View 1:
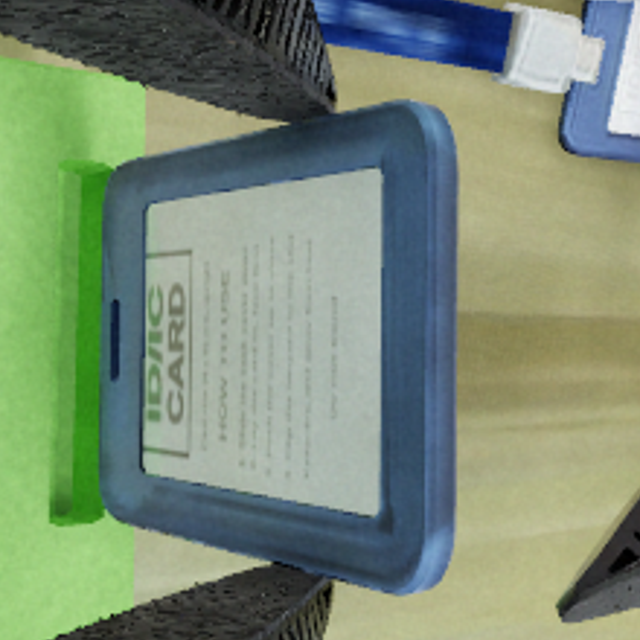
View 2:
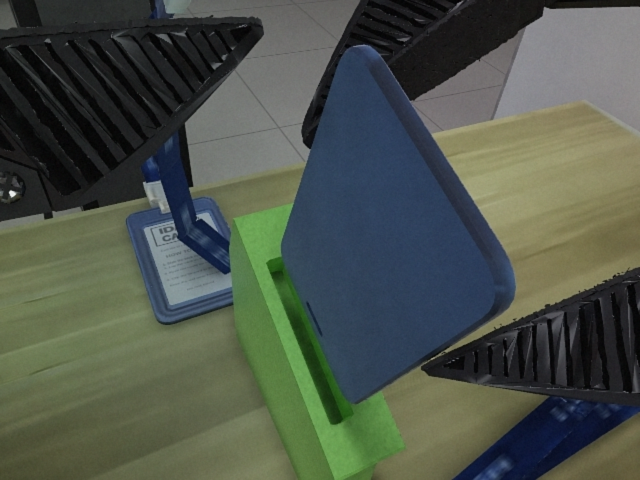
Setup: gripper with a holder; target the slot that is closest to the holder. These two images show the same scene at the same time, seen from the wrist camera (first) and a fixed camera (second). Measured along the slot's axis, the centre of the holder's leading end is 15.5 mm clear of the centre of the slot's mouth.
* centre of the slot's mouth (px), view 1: (81, 341)
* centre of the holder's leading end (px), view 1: (111, 340)
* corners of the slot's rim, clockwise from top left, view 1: (59, 157), (113, 163), (103, 522), (48, 527)
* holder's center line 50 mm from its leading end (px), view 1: (232, 342)
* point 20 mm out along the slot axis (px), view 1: (122, 339)
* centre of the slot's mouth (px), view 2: (307, 334)
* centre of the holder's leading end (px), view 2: (315, 323)
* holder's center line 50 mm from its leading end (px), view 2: (349, 270)
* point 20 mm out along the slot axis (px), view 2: (317, 320)
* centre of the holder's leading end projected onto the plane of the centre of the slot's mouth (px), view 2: (308, 334)
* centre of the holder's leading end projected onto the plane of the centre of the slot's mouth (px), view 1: (80, 341)

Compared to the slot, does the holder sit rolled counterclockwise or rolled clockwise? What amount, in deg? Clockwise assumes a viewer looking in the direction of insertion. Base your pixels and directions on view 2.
counterclockwise, 1 deg

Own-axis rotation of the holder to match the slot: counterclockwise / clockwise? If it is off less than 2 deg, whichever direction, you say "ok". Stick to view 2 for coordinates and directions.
ok

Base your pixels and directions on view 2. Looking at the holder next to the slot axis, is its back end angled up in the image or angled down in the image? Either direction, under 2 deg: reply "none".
none

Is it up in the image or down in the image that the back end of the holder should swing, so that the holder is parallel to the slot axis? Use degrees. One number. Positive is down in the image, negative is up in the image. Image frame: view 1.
-1
